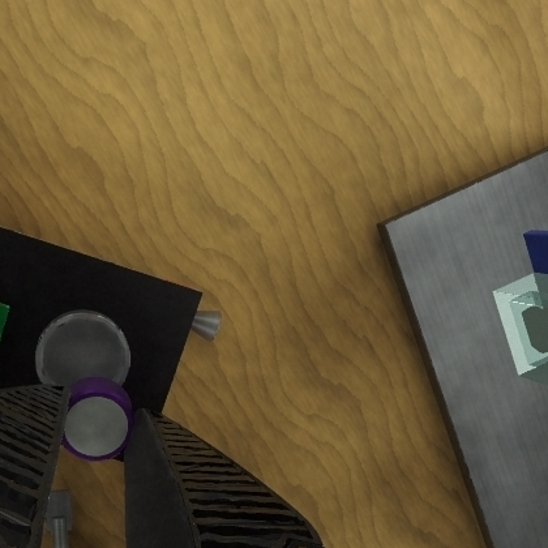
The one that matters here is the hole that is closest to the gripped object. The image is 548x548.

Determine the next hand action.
Swing the gripped object's tail end 5° toward the top of the picture, pivoting on its leading end. Move the gripped object 3 mm to the left and 12 mm toward the top of the picture. Then guide it straight in.
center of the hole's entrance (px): (83, 360)
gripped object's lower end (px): (94, 411)
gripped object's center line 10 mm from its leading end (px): (96, 426)
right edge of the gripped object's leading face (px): (131, 410)
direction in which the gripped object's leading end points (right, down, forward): [-0.08, -0.29, 0.95]

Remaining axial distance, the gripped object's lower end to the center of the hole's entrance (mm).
Hard to tell from nearly end-on: roughly 0 to 6 mm. A look from the side would settle it.
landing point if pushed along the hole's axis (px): (94, 409)
